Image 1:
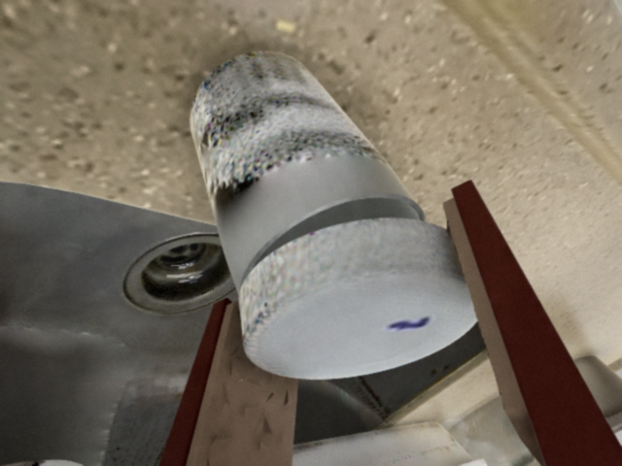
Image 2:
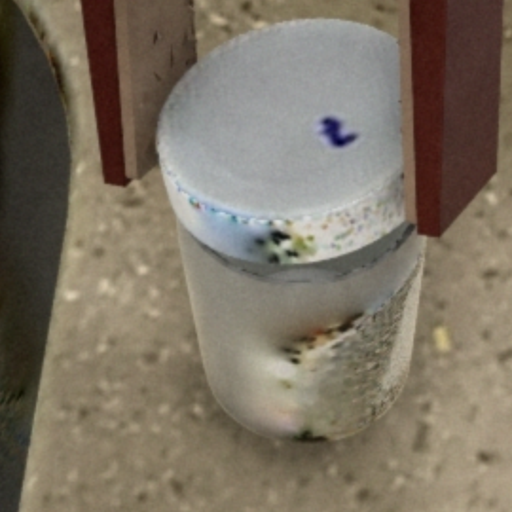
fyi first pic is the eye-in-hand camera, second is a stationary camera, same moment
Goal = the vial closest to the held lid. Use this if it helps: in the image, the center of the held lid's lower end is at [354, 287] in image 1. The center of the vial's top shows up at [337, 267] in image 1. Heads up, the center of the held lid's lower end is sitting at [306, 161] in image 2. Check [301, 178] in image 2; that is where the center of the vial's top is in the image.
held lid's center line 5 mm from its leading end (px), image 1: [359, 311]
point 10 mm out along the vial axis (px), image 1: [359, 310]
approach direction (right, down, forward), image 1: [-0.37, -0.74, 0.56]
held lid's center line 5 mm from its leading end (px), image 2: [300, 138]
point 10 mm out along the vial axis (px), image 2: [299, 140]
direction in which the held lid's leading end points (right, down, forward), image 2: [0.14, 0.68, 0.72]
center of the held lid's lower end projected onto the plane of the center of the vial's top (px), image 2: [306, 181]
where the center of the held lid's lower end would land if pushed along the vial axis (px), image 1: [342, 264]

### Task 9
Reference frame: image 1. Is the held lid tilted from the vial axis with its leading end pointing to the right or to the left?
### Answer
right

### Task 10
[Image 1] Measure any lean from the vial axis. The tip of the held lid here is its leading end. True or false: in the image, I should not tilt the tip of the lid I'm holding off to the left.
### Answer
False

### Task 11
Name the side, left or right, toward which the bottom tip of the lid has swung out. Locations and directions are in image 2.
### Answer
right

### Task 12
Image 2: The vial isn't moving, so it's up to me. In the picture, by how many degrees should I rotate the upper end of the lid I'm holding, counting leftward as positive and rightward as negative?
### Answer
-9°

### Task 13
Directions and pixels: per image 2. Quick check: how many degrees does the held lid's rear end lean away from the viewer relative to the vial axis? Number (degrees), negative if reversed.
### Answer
10

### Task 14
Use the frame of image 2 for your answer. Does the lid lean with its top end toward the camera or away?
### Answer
away
